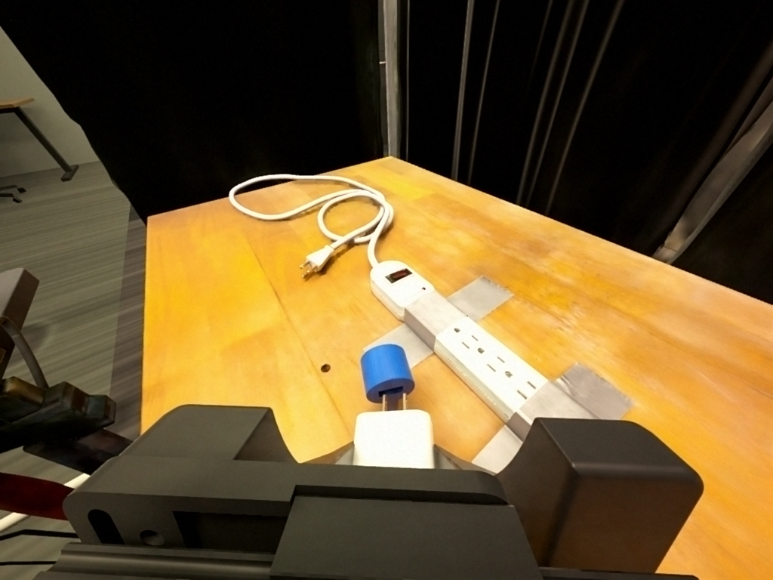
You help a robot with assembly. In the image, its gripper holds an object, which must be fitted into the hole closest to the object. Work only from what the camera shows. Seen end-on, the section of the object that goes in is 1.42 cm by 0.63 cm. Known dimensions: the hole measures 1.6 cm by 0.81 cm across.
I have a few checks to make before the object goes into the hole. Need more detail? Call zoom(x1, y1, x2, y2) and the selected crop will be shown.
zoom(350, 370, 460, 480)
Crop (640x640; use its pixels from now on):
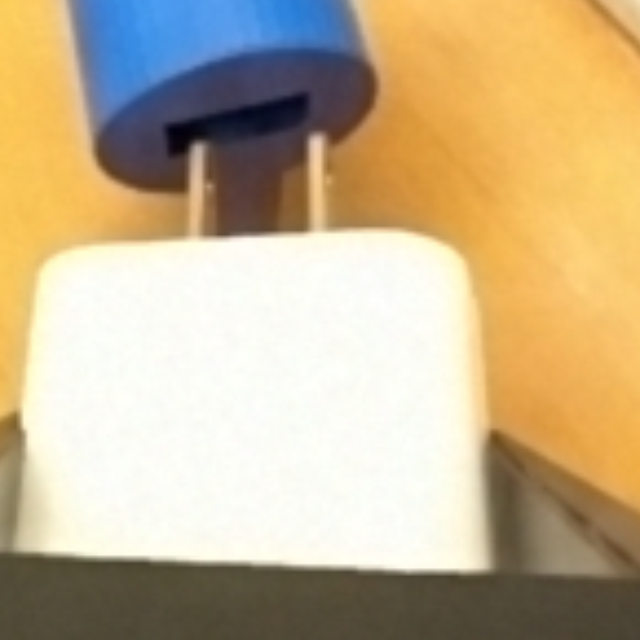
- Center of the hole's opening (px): (238, 125)
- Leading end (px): (262, 142)
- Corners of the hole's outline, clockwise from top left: (164, 125), (310, 91), (309, 125), (168, 158)
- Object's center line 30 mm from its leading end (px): (257, 455)
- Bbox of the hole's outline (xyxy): [164, 91, 310, 158]
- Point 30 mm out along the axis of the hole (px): (312, 427)
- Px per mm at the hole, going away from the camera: 4.1
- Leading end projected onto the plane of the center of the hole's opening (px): (257, 122)
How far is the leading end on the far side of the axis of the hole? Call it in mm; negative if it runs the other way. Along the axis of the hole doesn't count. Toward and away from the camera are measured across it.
0.7
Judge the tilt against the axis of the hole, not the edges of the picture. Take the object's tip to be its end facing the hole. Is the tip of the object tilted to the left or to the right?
The tip is tilted to the right.
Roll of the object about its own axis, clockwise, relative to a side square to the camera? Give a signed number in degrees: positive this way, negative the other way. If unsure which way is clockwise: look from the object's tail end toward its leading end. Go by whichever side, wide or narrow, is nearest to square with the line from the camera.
-12
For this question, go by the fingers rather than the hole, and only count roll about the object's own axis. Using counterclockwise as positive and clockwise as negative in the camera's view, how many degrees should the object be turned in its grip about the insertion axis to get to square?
-13°
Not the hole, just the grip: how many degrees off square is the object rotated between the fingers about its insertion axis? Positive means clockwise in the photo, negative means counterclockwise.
-13°
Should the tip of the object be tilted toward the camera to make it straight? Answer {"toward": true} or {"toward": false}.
{"toward": true}
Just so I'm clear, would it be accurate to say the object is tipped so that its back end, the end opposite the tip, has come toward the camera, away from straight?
Yes
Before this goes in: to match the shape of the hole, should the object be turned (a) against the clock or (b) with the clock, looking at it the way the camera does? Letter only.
b
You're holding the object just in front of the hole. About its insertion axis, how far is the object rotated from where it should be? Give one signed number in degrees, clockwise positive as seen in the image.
-11°
